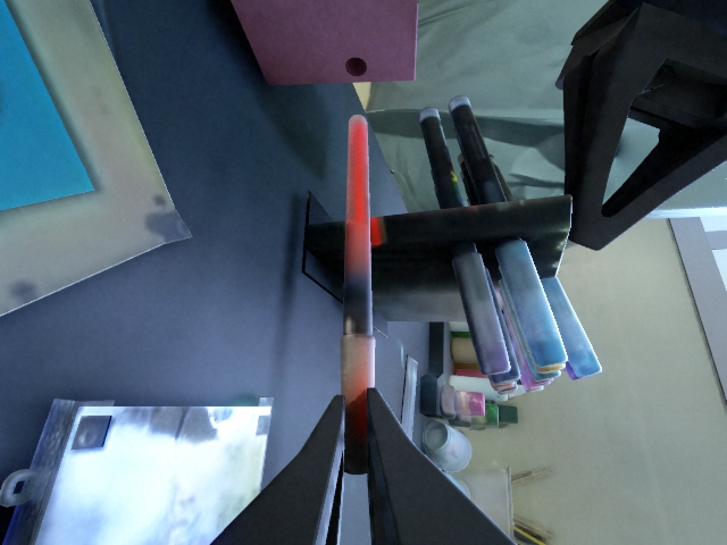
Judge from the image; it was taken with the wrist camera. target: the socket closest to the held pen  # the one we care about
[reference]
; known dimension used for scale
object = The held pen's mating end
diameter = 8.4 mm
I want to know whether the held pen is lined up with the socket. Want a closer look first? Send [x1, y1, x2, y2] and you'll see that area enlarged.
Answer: [300, 10, 450, 160]
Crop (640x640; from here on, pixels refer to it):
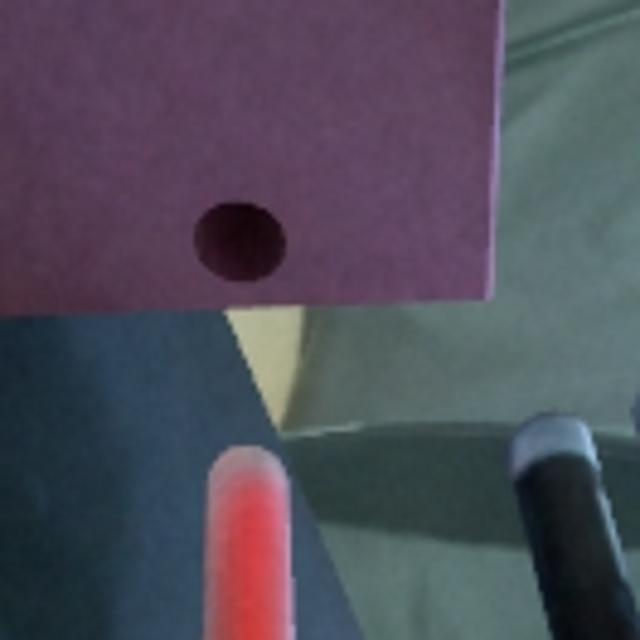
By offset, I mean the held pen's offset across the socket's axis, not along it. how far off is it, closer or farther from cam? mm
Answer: farther, 2 mm
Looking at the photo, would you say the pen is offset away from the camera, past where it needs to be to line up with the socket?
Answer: Yes
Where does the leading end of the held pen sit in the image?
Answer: [248, 467]
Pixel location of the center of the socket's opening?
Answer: [239, 243]
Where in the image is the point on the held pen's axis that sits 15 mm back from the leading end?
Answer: [247, 596]
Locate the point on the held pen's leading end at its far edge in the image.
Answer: [245, 495]
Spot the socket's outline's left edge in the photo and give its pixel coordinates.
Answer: [192, 236]
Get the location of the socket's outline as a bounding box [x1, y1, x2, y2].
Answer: [193, 201, 286, 282]
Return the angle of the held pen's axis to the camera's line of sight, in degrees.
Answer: 47°
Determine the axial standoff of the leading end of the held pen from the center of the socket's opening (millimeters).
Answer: 25 mm
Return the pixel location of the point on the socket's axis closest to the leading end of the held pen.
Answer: [220, 445]
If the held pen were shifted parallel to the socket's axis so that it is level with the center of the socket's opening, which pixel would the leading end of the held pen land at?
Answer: [265, 266]
